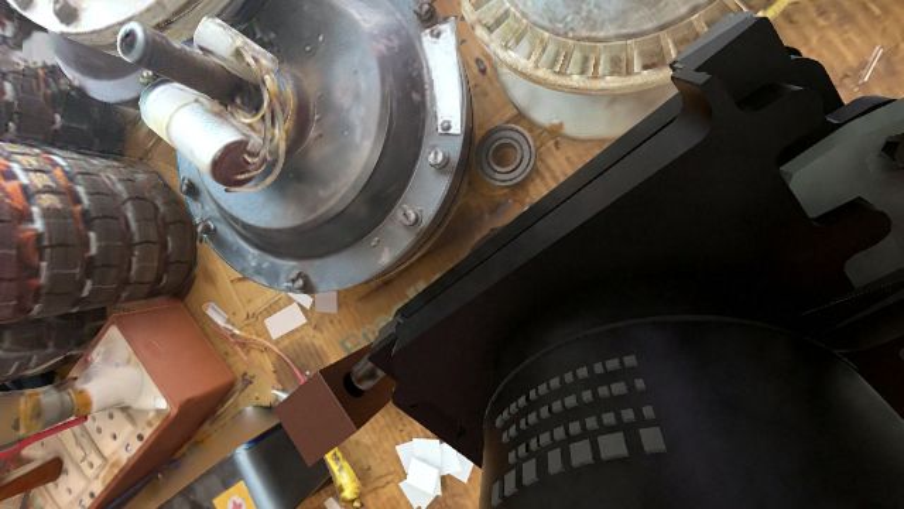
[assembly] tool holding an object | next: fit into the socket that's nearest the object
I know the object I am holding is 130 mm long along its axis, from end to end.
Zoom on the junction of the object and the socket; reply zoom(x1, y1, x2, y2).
zoom(280, 300, 430, 450)
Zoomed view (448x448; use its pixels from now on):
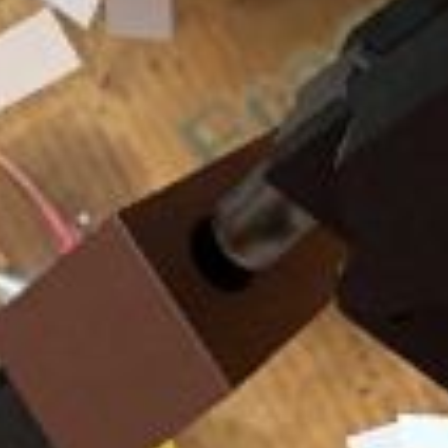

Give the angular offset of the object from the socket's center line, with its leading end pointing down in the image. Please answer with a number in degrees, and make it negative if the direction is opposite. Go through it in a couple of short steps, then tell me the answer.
Leading end at (238, 241)
10 mm back along its center line: (273, 207)
If it were straight, that would be at (275, 211)
The difference has a component of 3.9 px up in the image
At about 5.69 px/mm, that's 3.9 / 5.69 = 0.7 mm
Its back end leans asin(0.7 / 10) = 4° that way, so its leading end points down in the image
So: +4

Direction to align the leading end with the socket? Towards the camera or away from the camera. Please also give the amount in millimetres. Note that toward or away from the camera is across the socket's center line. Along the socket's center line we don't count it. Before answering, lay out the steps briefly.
Leading end at (238, 241), socket at (223, 253)
Gap along the axis ≈ 3.7 mm
Pushed straight in, it lands at (224, 252)
Its miss has a component of 1.7 px away from the camera
Scale that way ≈ 3.73 px/mm
Offset = 1.7 / 3.73 = 0.5 mm
So: 0.5 mm towards

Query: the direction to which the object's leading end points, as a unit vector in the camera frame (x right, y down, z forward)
[-0.69, 0.67, 0.26]

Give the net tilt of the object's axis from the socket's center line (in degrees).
4
